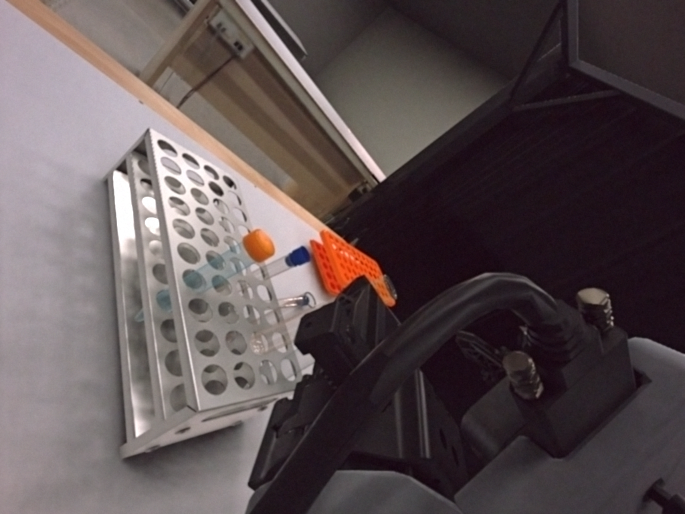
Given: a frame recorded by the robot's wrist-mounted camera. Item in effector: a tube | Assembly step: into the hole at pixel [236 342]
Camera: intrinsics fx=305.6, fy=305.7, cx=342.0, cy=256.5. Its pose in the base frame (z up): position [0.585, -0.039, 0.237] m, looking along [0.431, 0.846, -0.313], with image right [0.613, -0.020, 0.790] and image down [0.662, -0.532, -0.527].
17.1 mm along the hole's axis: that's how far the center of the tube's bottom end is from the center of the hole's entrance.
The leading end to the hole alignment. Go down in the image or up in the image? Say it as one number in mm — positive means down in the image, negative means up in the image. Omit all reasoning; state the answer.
-8.2
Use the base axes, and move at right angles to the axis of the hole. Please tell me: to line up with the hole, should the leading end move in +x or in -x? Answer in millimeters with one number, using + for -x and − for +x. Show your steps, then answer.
Move down in the image ≈ -8.2 mm, along [0.86, -0.52, 0.00]
Move away from the camera ≈ 7.8 mm, along [0.52, 0.86, 0.00]
x: -8.2 × 0.86 + 7.8 × 0.52 = -3.0 mm
Answer: 3.0
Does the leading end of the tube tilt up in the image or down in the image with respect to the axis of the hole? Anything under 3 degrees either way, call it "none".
up
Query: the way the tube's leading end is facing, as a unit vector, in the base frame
[-0.13, 0.03, -0.99]
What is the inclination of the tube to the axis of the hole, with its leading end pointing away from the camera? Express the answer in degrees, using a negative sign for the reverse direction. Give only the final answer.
-2
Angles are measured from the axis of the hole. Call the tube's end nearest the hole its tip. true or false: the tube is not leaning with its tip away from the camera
true
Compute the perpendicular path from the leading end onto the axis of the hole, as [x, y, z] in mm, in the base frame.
[-3.0, 10.9, 0.0]
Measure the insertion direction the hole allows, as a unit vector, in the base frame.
[0.00, 0.00, -1.00]
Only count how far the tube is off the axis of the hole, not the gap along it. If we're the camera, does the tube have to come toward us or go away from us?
away from us
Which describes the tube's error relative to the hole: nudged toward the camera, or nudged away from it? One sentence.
It's nudged toward the camera.
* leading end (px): (253, 346)
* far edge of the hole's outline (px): (244, 337)
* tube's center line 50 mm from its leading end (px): (317, 318)
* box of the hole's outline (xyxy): [225, 330, 246, 355]
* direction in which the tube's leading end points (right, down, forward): [-0.86, 0.42, 0.28]
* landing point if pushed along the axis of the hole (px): (235, 357)
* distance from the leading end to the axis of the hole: 11.3 mm
